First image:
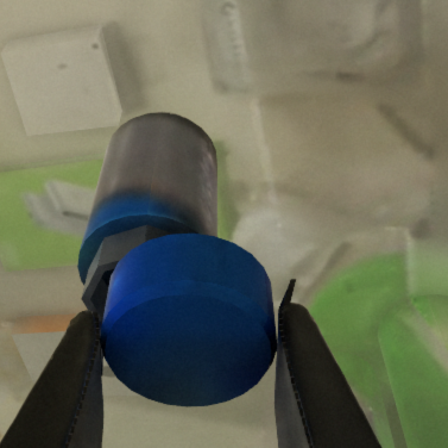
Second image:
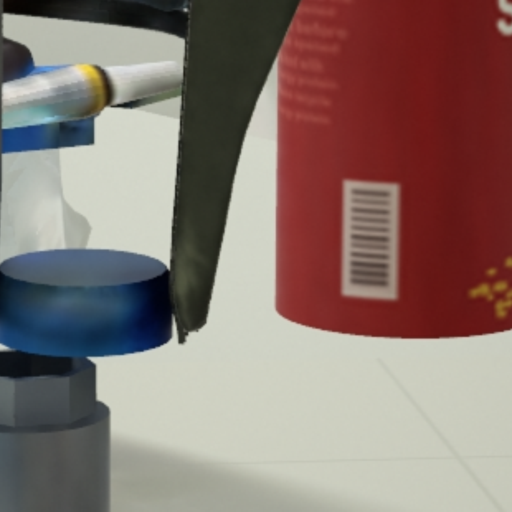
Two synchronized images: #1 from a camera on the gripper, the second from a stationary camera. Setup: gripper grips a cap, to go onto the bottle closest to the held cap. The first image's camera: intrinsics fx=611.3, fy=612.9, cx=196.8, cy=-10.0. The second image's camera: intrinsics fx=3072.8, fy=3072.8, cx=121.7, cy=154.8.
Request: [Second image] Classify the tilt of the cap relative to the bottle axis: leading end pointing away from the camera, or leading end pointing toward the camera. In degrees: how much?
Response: Away, 1 degree

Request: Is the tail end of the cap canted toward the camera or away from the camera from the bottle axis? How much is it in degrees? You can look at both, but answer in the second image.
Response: Toward, 1 degree

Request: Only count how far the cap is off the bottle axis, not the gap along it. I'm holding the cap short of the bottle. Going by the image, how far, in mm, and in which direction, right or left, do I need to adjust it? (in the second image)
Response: 8.5 mm, left

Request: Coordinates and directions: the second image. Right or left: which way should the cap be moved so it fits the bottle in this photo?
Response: left

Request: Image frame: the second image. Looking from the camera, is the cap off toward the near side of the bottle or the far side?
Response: Far side

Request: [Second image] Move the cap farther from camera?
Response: No

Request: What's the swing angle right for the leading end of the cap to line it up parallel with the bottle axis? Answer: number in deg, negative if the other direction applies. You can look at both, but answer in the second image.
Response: 0

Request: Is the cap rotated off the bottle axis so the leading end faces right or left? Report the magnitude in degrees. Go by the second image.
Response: 0 degrees
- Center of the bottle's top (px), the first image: (143, 302)
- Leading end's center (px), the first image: (190, 294)
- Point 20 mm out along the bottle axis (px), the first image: (127, 427)
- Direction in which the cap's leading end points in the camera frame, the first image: [0.02, -0.41, 0.91]
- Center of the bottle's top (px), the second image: (22, 362)
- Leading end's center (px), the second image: (82, 334)
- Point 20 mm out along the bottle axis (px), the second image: (22, 224)
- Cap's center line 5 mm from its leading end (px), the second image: (82, 300)
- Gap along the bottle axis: 3.1 mm
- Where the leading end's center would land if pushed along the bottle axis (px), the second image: (82, 355)
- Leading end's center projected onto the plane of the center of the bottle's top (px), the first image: (190, 278)

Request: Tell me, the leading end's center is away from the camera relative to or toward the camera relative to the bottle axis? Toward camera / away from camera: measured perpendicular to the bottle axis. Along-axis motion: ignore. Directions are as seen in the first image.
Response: Toward

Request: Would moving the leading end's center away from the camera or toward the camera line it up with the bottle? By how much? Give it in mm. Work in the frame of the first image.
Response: Away, 6.1 mm

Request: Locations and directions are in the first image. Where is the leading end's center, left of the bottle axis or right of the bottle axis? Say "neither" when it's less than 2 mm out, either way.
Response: Right

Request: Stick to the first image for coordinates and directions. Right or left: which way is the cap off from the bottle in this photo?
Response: It's off to the right.
